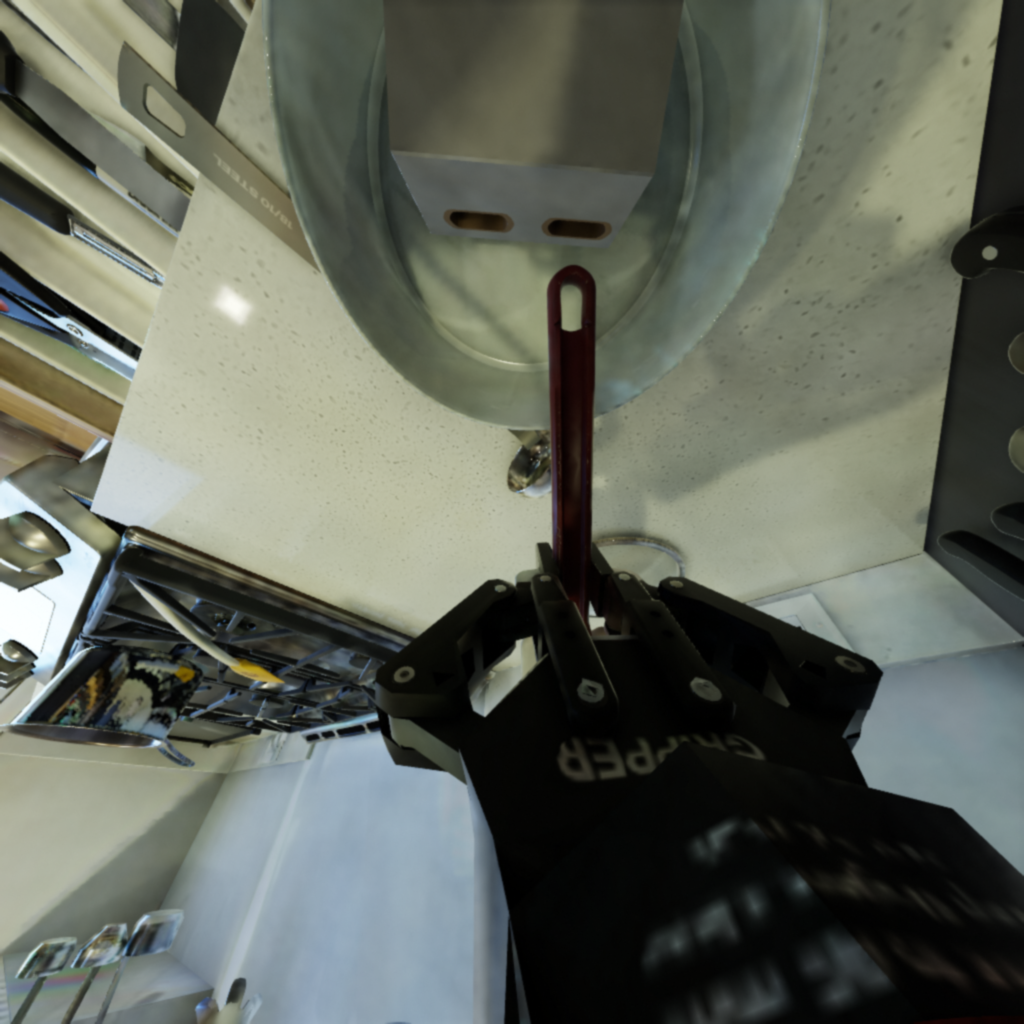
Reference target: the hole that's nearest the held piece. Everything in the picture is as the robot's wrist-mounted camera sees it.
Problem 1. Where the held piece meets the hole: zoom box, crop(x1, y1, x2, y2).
crop(390, 100, 700, 410)
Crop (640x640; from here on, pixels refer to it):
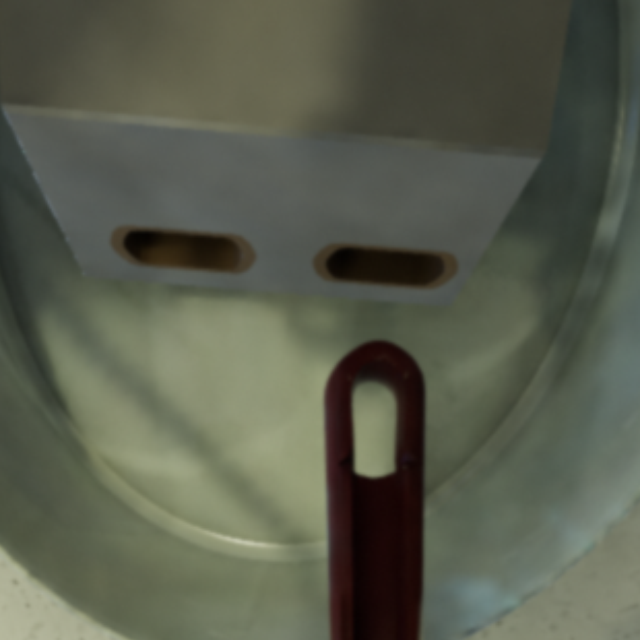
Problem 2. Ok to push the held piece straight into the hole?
Not yet. Tilt the held piece's tail end 7° left and 9° away from the camera, pivoting on its leading end. Then guide it straight in.
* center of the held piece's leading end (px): [374, 344]
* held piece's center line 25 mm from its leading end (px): [374, 481]
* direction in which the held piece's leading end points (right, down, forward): [-0.03, -0.98, -0.17]
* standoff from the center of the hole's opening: 12.4 mm
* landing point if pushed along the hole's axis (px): [382, 267]
